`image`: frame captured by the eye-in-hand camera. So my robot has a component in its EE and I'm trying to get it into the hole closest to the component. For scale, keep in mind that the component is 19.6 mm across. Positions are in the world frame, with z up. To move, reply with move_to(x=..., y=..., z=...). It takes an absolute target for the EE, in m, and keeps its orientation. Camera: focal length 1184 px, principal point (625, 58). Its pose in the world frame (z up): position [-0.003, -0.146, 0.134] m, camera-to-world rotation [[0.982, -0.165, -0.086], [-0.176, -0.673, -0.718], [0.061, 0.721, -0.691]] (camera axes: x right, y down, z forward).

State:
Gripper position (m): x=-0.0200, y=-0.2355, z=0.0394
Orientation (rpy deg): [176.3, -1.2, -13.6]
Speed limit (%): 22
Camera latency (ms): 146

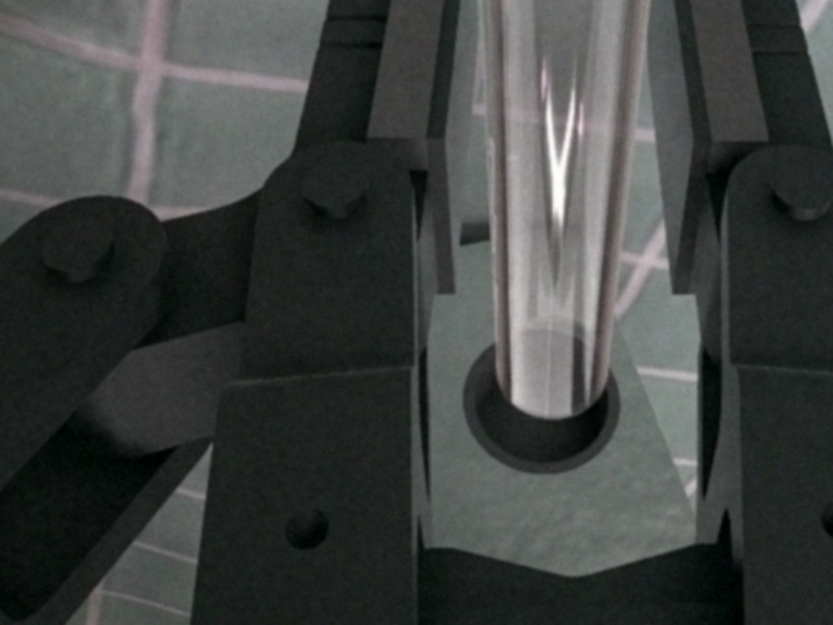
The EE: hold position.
move_to(x=-0.0200, y=-0.2355, z=0.0394)

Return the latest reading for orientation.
[176.3, -1.2, -13.6]
